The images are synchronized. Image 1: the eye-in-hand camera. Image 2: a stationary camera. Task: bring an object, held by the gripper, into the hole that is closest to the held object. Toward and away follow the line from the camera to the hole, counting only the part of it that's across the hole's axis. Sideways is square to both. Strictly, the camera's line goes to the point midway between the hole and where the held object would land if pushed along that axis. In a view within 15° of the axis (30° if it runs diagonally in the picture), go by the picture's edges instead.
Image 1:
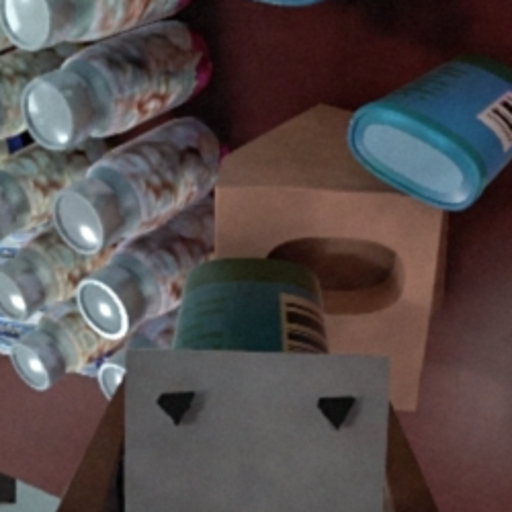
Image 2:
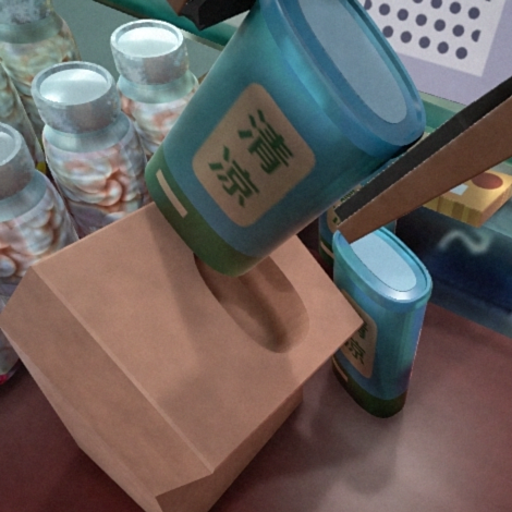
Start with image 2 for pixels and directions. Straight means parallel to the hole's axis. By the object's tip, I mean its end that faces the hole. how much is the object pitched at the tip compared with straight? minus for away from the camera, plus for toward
-5.1°

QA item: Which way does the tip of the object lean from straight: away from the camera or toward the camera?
The tip leans 5.1° away from the camera.

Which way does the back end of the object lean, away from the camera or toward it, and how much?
Toward the camera, 5.1 degrees.

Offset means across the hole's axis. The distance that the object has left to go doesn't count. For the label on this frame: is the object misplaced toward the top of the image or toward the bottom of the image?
Top

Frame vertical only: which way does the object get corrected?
Toward the bottom

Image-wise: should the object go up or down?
Down
